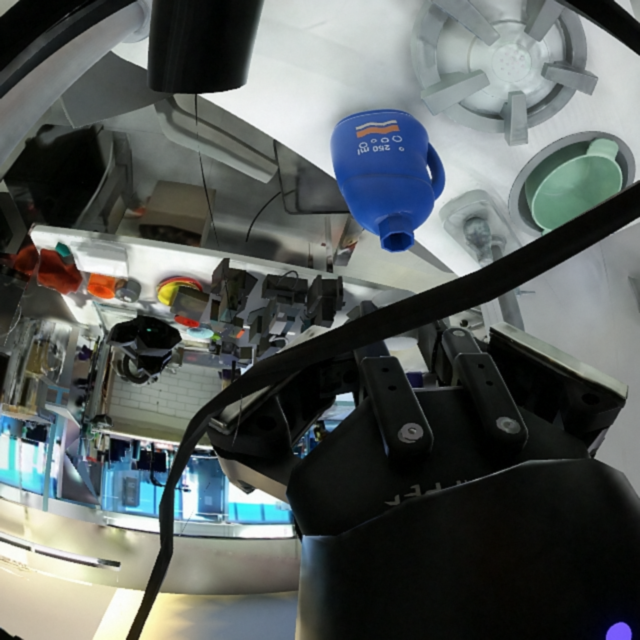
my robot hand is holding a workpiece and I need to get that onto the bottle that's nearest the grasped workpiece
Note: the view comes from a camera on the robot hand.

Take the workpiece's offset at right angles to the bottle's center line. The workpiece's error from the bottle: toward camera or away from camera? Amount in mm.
Away from camera, 2.9 mm.
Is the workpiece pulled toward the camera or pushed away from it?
pushed
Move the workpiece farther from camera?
No
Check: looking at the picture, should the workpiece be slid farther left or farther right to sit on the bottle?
Farther right
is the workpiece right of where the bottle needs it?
no
